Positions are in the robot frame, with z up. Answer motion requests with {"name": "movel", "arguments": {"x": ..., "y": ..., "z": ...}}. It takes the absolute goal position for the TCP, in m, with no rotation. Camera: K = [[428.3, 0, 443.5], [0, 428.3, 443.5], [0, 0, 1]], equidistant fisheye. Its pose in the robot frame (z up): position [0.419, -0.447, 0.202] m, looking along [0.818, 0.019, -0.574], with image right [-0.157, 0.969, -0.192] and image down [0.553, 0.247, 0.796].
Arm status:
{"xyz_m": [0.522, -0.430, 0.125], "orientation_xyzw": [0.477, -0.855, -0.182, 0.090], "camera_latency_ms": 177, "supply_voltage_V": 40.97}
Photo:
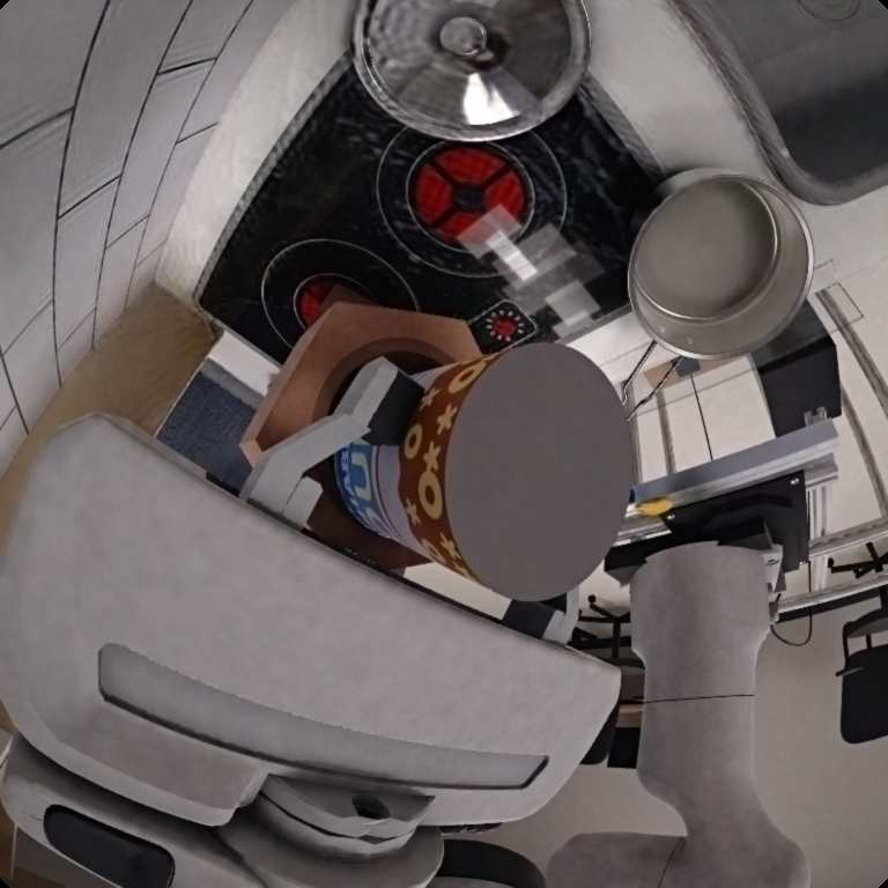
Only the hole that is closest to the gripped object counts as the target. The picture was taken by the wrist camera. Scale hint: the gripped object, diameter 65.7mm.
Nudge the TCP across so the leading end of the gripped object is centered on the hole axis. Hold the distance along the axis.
{"name": "movel", "arguments": {"x": 0.517, "y": -0.433, "z": 0.118}}
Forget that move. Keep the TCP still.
{"name": "movel", "arguments": {"x": 0.522, "y": -0.430, "z": 0.125}}
